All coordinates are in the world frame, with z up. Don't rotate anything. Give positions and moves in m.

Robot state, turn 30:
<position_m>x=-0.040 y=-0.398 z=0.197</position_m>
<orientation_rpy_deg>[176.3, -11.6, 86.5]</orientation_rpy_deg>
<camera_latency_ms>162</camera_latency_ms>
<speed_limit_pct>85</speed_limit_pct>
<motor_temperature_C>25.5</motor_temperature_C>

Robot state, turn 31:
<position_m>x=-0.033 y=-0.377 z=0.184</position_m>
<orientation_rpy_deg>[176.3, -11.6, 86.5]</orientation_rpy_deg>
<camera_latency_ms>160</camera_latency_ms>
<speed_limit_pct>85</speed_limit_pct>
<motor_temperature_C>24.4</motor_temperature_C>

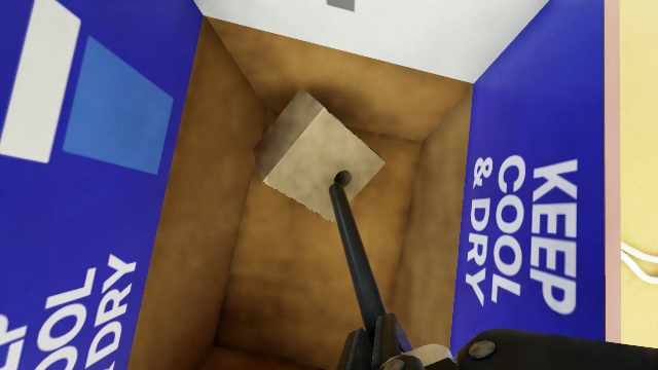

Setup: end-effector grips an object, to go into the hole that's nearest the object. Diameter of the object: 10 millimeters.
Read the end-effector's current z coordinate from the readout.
0.184 m

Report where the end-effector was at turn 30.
x=-0.040 y=-0.398 z=0.197
